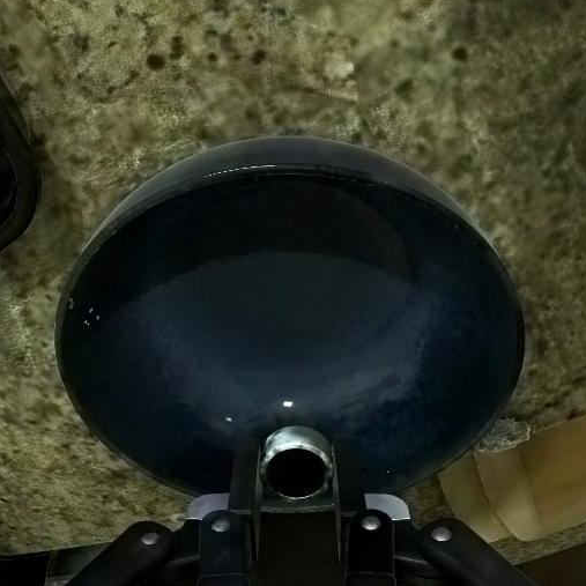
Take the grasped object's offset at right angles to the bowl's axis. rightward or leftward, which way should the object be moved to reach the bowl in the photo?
leftward

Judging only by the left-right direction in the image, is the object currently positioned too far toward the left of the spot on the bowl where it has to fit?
No

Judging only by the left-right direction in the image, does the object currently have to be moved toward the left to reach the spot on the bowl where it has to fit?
Yes

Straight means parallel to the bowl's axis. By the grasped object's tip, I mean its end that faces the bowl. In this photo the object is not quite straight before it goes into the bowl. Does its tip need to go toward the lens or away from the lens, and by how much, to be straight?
Toward the lens, 20°

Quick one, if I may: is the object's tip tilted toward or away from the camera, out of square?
Away
